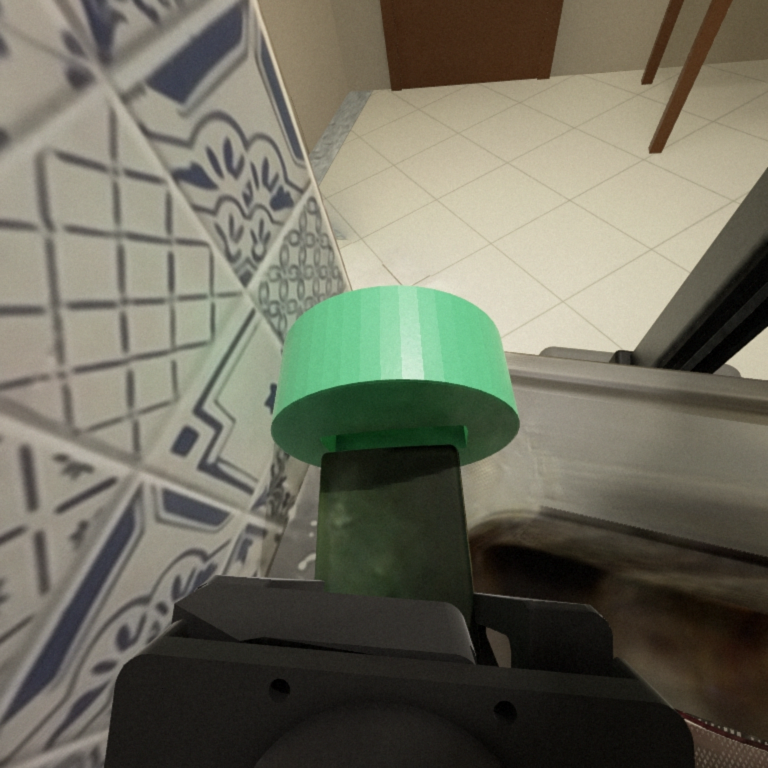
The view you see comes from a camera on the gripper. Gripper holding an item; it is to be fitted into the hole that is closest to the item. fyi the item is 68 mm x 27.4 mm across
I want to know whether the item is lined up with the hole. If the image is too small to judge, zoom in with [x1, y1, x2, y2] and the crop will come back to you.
[220, 400, 510, 690]
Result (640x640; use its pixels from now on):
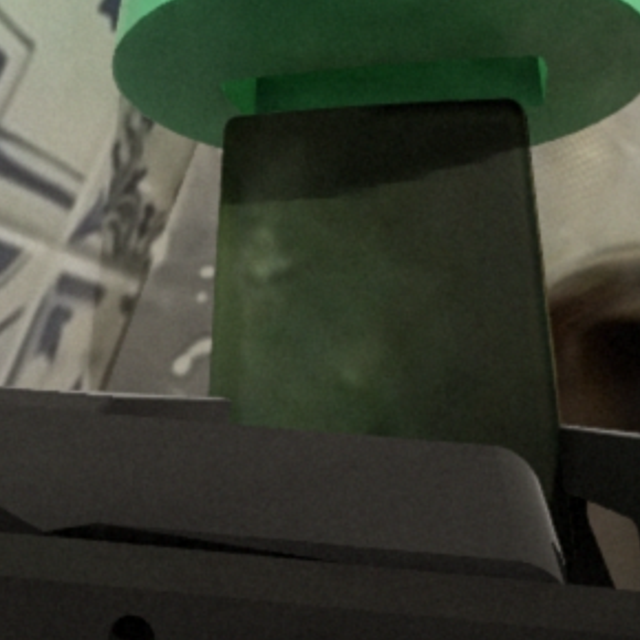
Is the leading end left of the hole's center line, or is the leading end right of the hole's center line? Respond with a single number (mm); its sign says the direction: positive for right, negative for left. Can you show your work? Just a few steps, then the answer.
Leading end at (375, 115), hole at (385, 92)
Gap along the axis ≈ 4.8 mm
Pushed straight in, it lands at (375, 96)
Its miss has a component of 10.4 px left
Scale that way ≈ 4.27 px/mm
Offset = 10.4 / 4.27 = 2.4 mm
So: -2.4
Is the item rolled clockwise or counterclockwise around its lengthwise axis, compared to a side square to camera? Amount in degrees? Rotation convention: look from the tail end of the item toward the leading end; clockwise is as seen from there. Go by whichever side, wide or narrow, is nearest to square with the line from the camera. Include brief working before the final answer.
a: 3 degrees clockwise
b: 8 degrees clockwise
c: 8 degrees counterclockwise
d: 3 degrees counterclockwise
Across its leading end, its midline runs from (238, 124) to (519, 106)
Square to the camera, that would run from (233, 119) to (517, 111)
So it's rolled about 8° counterclockwise
So: c
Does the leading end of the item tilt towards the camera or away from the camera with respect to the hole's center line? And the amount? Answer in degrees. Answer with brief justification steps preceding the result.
If it were straight, the item would be seen about 70° from end-on
It's seen about 75° from end-on
Its tail end leans 75 - 70 = 5° away from the camera, so its leading end points towards the camera
So: Towards, 5 degrees
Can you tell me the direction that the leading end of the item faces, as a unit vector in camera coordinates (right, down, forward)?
[-0.02, -0.90, 0.44]
